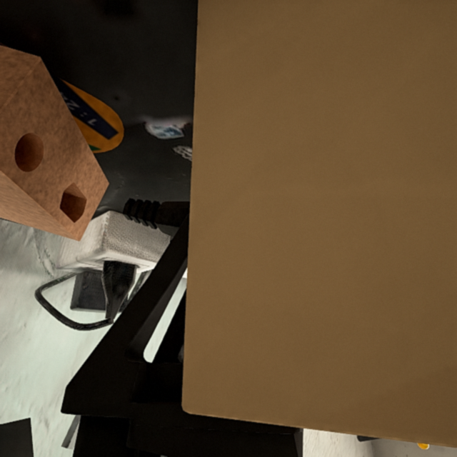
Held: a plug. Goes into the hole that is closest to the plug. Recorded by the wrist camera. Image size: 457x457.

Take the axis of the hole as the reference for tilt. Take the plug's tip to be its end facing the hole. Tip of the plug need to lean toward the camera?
Yes
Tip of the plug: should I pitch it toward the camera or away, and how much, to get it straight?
Toward, 10°
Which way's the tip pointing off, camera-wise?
Away from the camera.
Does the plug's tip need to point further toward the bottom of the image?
No
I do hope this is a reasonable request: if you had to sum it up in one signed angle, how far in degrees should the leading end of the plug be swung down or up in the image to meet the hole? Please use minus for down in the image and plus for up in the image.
+3°
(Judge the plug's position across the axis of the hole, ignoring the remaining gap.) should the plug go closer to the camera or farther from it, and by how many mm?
farther from the camera, 4.0 mm
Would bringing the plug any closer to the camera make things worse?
Yes
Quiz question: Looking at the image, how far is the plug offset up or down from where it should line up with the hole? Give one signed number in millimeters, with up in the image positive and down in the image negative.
+5.3 mm
